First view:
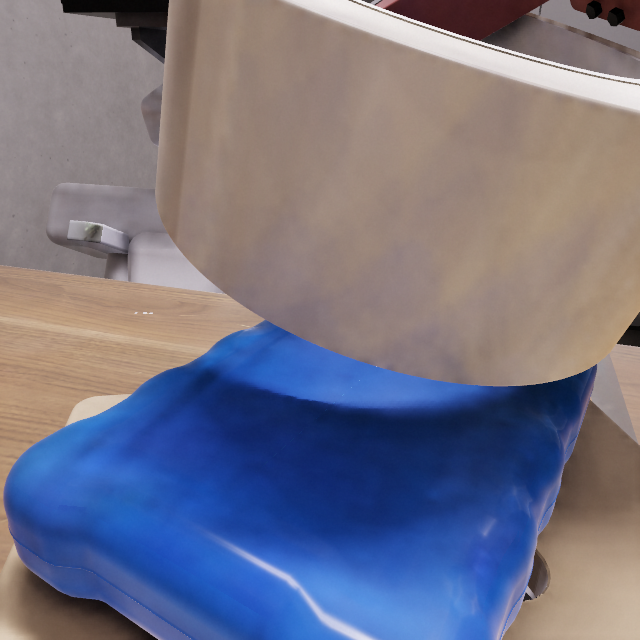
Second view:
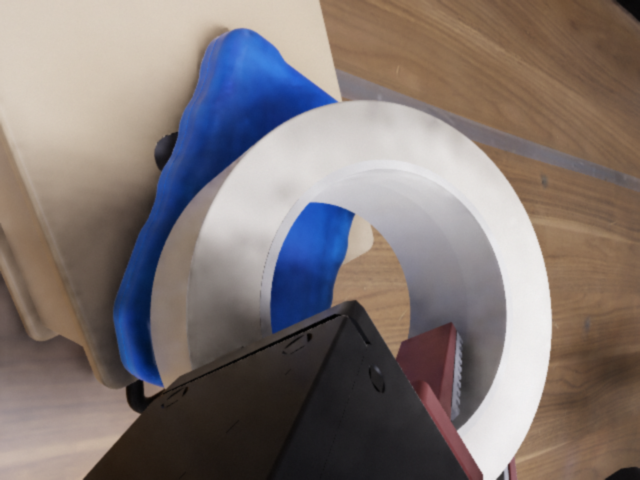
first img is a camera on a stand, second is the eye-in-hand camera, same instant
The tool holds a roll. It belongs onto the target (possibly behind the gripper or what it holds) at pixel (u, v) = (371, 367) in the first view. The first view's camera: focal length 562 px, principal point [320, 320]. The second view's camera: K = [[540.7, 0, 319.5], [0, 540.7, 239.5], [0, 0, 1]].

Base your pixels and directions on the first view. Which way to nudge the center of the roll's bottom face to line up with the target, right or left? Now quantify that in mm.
Left, 4 mm

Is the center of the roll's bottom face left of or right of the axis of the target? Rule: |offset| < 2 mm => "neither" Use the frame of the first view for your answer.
Right

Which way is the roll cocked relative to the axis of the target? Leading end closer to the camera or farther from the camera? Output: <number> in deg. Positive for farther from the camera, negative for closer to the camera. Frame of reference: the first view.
11

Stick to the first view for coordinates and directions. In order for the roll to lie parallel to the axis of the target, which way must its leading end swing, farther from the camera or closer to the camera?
Closer

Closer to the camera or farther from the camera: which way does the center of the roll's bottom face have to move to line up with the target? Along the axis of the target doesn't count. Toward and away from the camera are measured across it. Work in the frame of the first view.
Closer
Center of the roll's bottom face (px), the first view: [396, 222]
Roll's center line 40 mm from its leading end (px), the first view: [455, 58]
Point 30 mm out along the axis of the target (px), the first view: [379, 241]
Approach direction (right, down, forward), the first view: [-0.02, 0.91, 0.42]
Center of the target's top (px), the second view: [278, 227]
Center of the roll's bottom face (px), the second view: [319, 312]
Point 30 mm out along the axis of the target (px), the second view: [330, 229]
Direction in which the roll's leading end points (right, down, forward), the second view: [-0.45, 0.13, 0.89]
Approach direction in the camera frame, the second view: [-0.67, -0.03, 0.74]
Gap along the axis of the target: 27 mm
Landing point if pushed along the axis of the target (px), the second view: [273, 303]
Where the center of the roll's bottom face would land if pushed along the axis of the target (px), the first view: [389, 317]

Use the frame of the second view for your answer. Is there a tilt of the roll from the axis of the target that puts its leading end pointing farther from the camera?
Yes
